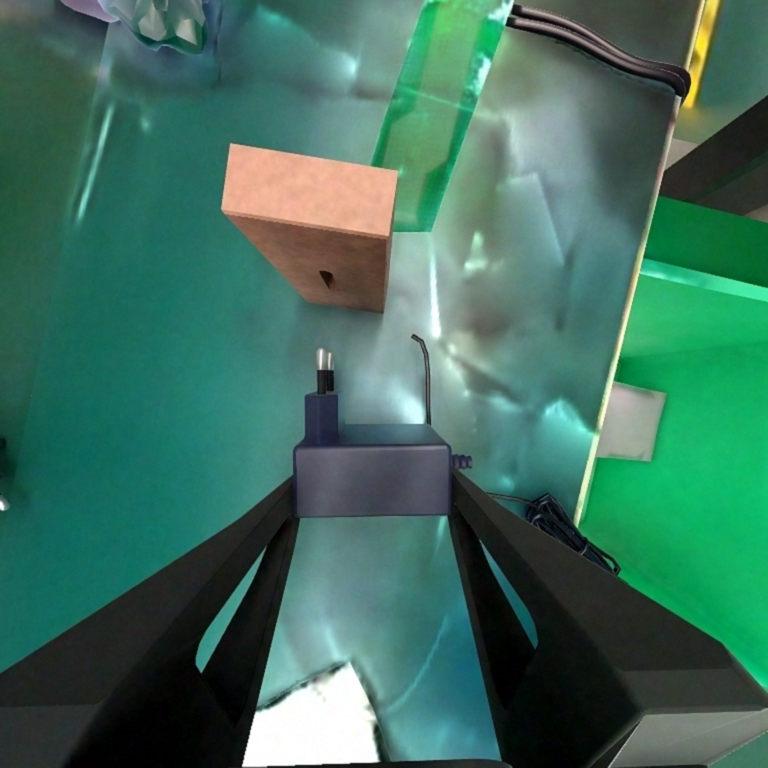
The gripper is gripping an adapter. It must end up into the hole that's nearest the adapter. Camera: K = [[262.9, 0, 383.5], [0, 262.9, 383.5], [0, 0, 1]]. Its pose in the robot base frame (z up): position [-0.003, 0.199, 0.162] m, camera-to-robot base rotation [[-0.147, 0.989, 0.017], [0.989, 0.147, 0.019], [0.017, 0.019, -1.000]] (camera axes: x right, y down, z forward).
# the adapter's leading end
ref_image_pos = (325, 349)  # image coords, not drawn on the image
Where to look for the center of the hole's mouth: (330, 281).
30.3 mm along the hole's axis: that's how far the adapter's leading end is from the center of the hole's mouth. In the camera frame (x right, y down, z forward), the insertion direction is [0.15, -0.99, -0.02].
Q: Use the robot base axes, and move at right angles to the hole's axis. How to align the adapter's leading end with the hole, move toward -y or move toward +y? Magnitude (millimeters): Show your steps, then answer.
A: Move to the right ≈ -2.4 mm, along [0.00, 0.98, -0.22]
Move further from the camera ≈ 1.9 mm, along [0.00, -0.22, -0.98]
y: -2.4 × 0.98 + 1.9 × -0.22 = -2.8 mm
Answer: 2.8 mm -y
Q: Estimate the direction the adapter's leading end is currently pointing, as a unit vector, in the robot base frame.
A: [-0.99, -0.15, 0.02]
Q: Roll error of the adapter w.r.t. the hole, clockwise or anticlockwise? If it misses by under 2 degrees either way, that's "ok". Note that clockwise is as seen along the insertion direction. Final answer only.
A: ok
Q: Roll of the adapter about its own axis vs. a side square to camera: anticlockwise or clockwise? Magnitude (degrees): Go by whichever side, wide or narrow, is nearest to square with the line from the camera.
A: 11 degrees anticlockwise
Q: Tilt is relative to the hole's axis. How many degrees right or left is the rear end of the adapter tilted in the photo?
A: 9° right.
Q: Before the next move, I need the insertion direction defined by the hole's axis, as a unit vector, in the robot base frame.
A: [-1.00, 0.00, 0.00]
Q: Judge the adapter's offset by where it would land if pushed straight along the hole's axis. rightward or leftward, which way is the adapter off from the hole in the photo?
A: rightward
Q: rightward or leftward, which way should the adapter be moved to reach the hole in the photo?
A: leftward
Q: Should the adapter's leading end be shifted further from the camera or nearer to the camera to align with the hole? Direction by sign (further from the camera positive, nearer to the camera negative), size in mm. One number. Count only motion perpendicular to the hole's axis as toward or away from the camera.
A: 1.9
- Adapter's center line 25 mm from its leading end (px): (326, 406)
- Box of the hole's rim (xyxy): [319, 270, 339, 291]
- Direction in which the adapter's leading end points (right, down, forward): [0.00, -1.00, -0.04]
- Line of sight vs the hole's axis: 72 degrees
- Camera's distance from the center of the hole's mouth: 12.8 cm
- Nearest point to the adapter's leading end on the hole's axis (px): (320, 349)
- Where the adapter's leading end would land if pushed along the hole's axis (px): (335, 281)
